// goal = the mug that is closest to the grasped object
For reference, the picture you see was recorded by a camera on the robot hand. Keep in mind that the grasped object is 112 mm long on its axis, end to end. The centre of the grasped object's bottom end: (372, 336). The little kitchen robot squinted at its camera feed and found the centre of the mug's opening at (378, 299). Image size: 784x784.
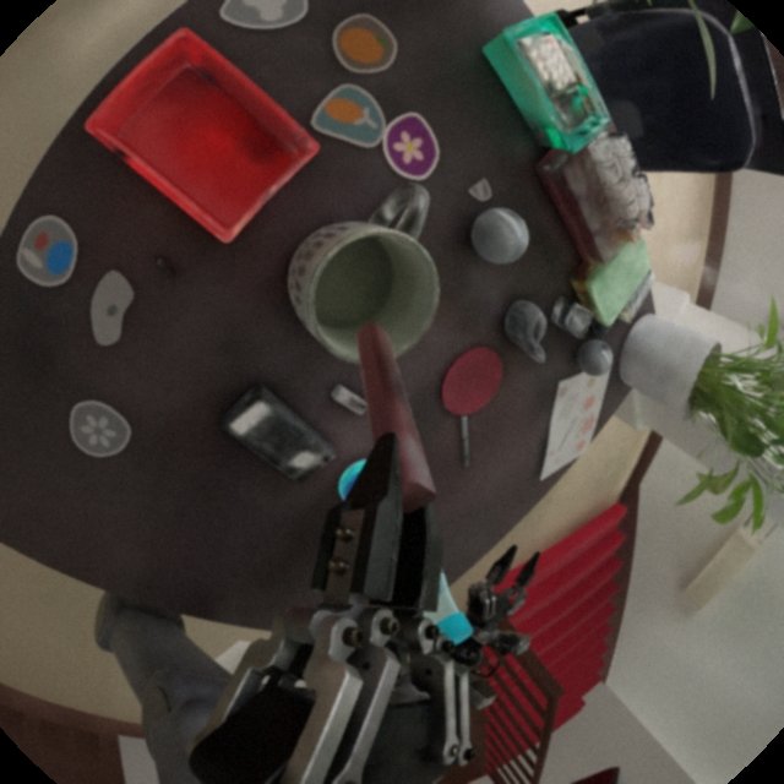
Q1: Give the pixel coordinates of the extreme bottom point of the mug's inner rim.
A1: (379, 359)
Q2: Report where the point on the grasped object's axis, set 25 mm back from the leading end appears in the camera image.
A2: (377, 359)
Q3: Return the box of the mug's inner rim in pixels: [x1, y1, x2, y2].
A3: [313, 234, 435, 359]
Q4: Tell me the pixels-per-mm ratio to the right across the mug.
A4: 1.4
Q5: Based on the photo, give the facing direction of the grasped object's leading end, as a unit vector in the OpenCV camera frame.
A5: [-0.16, -0.61, 0.77]
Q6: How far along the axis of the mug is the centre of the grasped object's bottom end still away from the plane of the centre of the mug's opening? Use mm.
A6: 33.9 mm
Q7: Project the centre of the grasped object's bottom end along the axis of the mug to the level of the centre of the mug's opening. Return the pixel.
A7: (354, 319)
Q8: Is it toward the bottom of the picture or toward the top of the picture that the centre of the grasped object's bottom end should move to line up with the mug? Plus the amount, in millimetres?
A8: up, 11.8 mm
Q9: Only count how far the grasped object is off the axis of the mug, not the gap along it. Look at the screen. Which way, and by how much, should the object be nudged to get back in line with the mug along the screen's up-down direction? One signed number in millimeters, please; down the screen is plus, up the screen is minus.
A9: -11.8 mm
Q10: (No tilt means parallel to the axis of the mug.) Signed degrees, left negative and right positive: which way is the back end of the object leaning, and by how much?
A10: -14°
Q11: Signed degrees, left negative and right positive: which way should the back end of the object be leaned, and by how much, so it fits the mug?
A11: +14°
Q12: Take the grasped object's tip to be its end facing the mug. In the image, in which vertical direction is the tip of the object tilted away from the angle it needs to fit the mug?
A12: Up
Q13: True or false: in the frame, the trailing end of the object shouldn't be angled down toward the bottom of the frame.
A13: True
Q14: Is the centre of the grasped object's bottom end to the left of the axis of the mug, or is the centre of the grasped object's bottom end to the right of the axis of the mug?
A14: left
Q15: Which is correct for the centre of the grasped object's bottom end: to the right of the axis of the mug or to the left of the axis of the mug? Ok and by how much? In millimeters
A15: left, 17.4 mm
